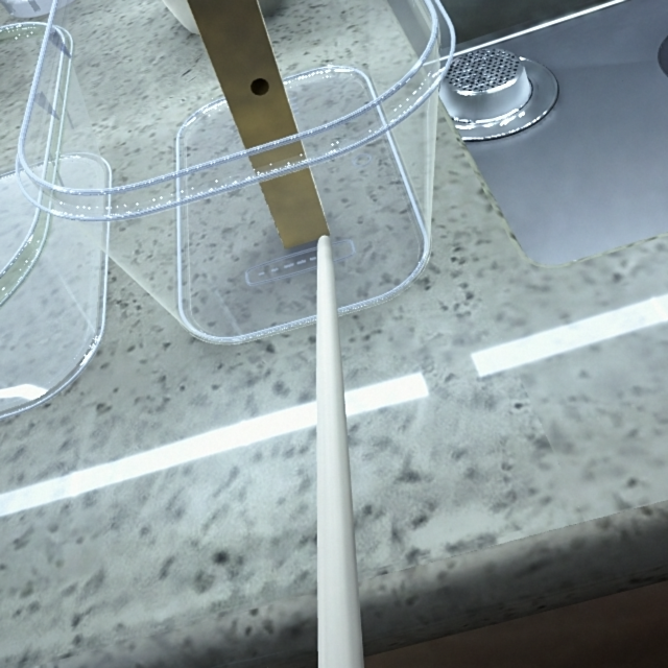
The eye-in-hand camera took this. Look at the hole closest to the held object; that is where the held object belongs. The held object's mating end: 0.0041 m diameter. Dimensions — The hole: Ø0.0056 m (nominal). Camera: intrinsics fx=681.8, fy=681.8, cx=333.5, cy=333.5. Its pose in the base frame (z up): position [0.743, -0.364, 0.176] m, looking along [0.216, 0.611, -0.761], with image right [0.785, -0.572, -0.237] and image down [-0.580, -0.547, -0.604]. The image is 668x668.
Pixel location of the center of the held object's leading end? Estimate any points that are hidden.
(324, 238)
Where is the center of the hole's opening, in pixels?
(259, 87)
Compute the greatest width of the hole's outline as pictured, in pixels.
19 px
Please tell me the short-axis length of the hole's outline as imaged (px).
17 px
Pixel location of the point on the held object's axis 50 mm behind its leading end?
(329, 373)
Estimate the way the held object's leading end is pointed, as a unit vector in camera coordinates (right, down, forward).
[-0.03, -0.65, 0.76]
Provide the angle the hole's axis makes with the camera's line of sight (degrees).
29 degrees
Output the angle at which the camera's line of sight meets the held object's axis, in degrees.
32 degrees
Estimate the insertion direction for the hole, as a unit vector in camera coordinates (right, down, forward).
[-0.20, -0.74, 0.65]
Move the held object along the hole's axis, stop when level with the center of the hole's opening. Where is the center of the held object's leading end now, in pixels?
(288, 111)
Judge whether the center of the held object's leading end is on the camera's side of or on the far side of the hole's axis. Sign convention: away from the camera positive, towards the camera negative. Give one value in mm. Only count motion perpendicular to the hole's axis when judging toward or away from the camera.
10.6
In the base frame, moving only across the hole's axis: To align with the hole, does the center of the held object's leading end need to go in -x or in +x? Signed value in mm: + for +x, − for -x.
-5.2
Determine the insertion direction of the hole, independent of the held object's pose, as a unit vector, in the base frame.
[0.41, 0.91, 0.00]
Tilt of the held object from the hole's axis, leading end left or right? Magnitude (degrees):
right, 8 degrees
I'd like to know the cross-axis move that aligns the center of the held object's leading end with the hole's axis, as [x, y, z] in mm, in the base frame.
[-5.2, 2.4, 11.0]
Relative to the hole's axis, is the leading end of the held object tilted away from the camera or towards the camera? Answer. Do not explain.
away
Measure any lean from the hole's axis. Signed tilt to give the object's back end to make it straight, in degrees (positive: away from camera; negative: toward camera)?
+10°
